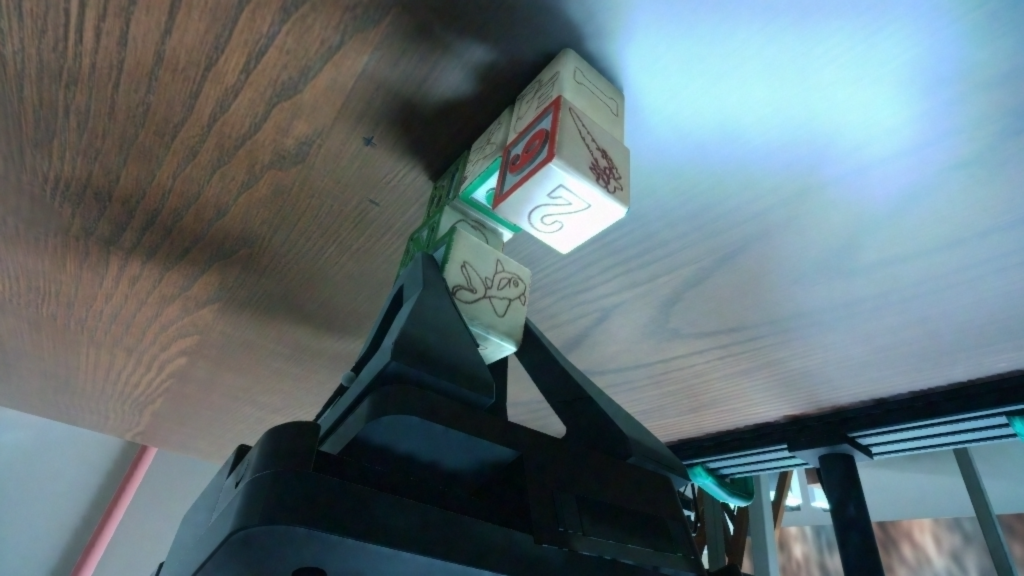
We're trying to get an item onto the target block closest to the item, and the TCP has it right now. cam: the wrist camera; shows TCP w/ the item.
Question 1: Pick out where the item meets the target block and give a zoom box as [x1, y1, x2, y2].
[330, 100, 660, 430]
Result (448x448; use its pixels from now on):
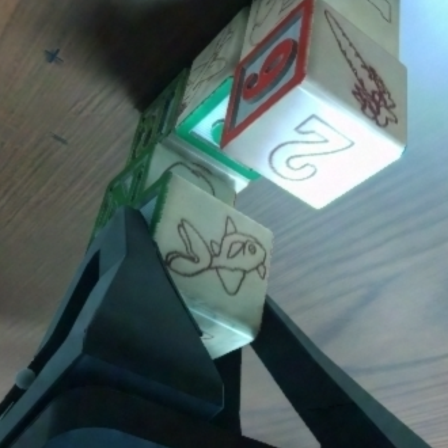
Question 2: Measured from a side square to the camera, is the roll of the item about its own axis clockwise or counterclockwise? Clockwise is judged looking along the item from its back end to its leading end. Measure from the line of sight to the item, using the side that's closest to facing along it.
Clockwise
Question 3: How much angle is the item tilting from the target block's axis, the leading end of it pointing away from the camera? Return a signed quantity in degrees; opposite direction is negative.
0
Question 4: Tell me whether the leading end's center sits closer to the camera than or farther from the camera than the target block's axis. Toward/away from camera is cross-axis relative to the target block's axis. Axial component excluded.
Closer
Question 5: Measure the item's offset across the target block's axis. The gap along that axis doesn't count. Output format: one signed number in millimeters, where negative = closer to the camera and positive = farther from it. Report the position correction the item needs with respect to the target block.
4
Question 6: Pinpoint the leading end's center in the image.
(189, 225)
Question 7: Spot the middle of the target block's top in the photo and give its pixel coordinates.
(243, 133)
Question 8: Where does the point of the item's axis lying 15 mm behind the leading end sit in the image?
(177, 276)
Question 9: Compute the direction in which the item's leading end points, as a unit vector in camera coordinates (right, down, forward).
[0.14, -0.82, 0.56]
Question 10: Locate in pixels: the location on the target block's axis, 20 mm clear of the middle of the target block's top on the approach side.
(233, 187)
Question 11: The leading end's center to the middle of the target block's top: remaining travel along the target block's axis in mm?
38 mm
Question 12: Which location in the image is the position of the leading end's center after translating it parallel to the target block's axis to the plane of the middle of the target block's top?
(214, 116)
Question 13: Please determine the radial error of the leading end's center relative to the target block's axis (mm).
10 mm
